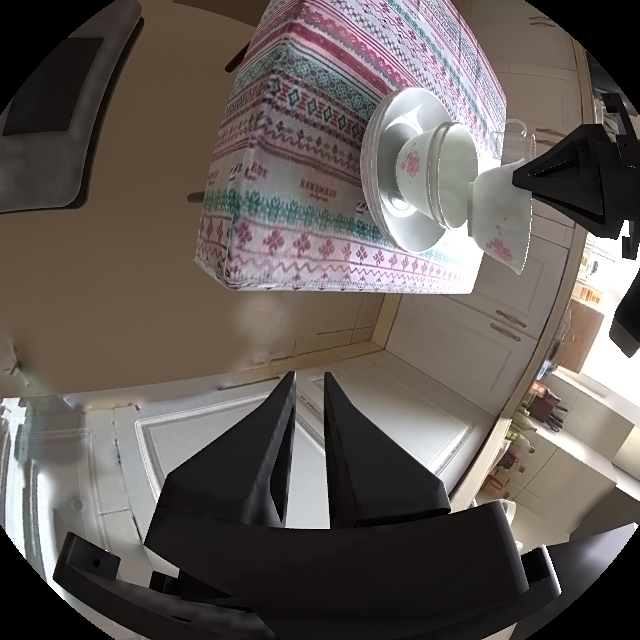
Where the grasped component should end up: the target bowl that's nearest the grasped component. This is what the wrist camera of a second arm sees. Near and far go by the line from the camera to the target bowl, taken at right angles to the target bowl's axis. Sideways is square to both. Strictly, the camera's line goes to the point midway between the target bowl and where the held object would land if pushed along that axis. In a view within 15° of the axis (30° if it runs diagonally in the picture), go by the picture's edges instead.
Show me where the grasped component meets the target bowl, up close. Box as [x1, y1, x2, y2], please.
[320, 60, 600, 340]
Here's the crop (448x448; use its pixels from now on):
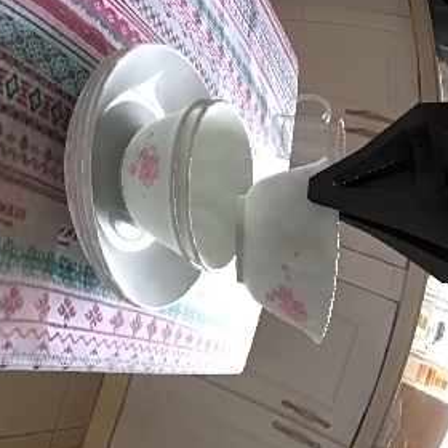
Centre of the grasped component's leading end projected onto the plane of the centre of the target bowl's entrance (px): [223, 235]

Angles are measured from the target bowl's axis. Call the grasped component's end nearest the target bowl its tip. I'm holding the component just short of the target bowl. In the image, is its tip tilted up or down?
Down

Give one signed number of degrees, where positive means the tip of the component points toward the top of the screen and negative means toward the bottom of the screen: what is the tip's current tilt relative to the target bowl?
-6
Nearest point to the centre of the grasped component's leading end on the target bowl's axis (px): [243, 190]
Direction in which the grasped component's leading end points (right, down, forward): [-0.79, -0.21, 0.57]

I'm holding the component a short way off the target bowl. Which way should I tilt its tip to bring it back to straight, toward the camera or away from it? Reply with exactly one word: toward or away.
away

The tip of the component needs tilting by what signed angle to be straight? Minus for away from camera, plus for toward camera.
-14°
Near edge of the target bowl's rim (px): [189, 177]

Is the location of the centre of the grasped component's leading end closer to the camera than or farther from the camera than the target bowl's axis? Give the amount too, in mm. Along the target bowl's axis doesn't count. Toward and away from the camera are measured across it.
Hard to tell from this view: somewhere between 1 mm closer and 10 mm farther. I'd look again from closer, or from another side.
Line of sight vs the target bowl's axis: 68°
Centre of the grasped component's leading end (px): [240, 239]
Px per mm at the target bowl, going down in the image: 1.6
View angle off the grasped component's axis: 84°
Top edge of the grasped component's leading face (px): [239, 195]
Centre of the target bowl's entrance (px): [226, 188]
